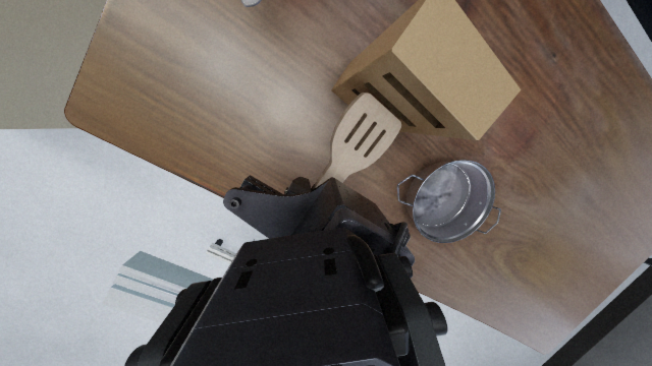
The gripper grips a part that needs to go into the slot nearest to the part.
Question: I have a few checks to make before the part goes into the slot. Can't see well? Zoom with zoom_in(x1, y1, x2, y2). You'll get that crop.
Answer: zoom_in(280, 70, 430, 220)
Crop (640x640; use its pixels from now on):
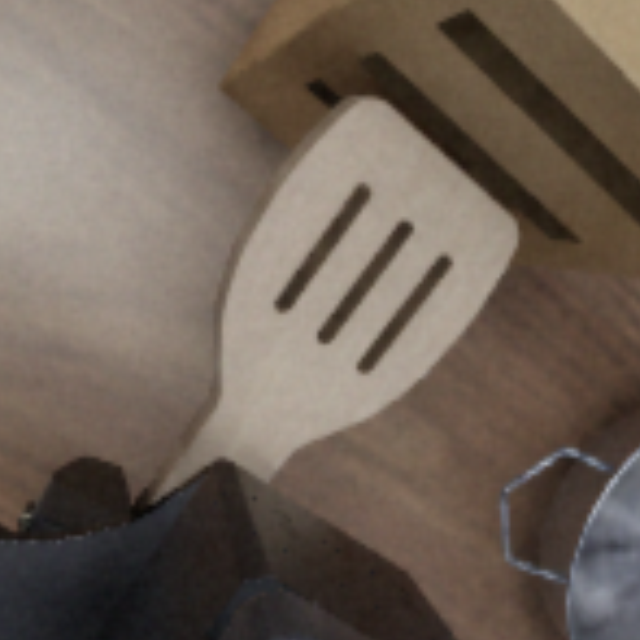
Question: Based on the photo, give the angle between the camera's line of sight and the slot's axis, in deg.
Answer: 72
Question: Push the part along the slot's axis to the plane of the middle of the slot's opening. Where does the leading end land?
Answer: [448, 151]
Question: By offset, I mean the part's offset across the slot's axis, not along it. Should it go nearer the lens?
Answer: Yes
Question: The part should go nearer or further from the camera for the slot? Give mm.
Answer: Nearer, 6 mm.
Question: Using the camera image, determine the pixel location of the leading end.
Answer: [444, 157]
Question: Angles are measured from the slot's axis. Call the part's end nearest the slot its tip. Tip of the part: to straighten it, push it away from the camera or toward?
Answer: Away
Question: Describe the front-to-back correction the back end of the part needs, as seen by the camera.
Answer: Leaning toward the camera
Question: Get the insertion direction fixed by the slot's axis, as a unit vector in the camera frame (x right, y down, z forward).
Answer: [0.58, -0.80, -0.15]
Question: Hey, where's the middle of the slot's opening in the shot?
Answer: [472, 153]
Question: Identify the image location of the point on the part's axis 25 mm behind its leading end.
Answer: [350, 284]
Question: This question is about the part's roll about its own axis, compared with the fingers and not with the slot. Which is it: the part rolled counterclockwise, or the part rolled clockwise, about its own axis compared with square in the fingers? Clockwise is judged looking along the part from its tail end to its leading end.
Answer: Clockwise
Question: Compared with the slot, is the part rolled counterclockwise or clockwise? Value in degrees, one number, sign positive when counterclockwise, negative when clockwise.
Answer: -6
